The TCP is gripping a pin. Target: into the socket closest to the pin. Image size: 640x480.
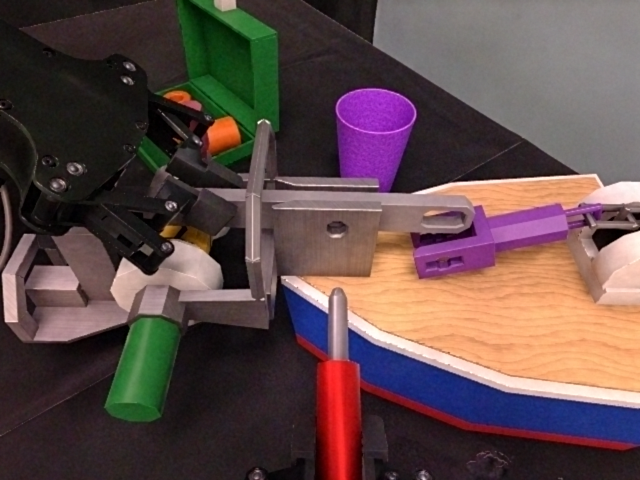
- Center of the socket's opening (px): [336, 229]
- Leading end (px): [337, 288]
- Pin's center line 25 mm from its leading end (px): [338, 345]

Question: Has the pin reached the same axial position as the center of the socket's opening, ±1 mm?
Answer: No
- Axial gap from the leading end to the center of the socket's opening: 32.1 mm
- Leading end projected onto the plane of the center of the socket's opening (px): [336, 233]

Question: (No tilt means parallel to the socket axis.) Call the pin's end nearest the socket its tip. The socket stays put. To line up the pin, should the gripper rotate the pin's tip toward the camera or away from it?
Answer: Rotate the tip 9.0° away from the camera.

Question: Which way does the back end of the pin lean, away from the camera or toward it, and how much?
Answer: Away from the camera, 9.0 degrees.

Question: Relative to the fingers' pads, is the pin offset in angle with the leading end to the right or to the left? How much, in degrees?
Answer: 1.0° left

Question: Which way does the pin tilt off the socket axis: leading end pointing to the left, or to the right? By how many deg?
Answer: 0.8° right

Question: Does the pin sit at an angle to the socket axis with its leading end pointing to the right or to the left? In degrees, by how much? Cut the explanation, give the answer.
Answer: 0.8° right

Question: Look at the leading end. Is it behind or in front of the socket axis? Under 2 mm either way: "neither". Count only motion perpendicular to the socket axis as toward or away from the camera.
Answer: Behind
